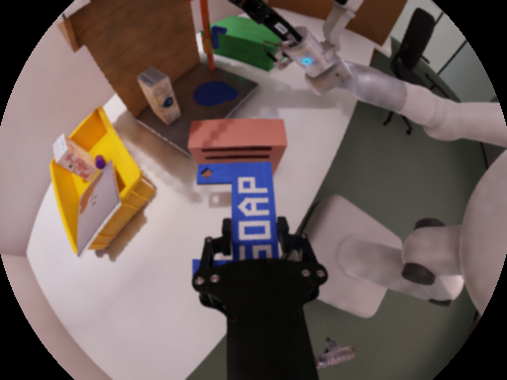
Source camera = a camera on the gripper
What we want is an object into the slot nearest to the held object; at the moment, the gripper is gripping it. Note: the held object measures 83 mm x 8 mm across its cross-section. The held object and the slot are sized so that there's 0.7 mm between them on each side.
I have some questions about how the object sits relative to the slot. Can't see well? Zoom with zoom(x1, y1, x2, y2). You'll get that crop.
zoom(120, 100, 290, 270)
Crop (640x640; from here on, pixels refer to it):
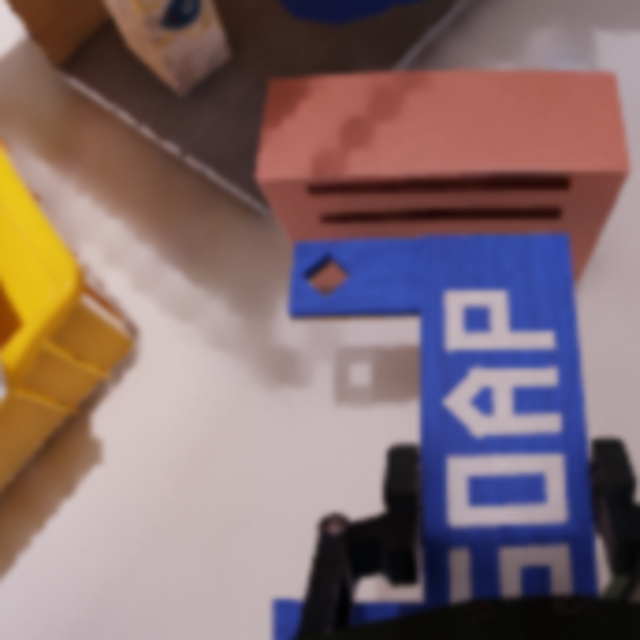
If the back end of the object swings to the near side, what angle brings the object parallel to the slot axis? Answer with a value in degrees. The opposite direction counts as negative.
-7
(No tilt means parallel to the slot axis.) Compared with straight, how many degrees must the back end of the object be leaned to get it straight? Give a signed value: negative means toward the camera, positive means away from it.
+7°
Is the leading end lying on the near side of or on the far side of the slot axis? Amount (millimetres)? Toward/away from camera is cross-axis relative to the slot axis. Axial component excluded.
Hard to tell from this view: probably between 9.0 mm to the near side and 1.0 mm to the far side. A closer look or another angle would help.
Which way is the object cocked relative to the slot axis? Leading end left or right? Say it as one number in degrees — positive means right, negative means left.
1
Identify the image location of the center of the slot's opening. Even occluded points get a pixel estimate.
(439, 185)
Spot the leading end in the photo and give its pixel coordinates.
(430, 241)
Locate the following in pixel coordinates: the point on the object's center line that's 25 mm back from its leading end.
(430, 316)
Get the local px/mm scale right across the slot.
3.2
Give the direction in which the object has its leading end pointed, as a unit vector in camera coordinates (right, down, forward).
[-0.04, -0.92, 0.39]
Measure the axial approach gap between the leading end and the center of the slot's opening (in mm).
20.1
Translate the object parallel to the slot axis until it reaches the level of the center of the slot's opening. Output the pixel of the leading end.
(430, 184)
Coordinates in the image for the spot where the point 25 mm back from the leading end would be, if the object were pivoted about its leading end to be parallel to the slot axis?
(431, 320)
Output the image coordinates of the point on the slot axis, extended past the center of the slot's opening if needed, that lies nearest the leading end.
(439, 242)
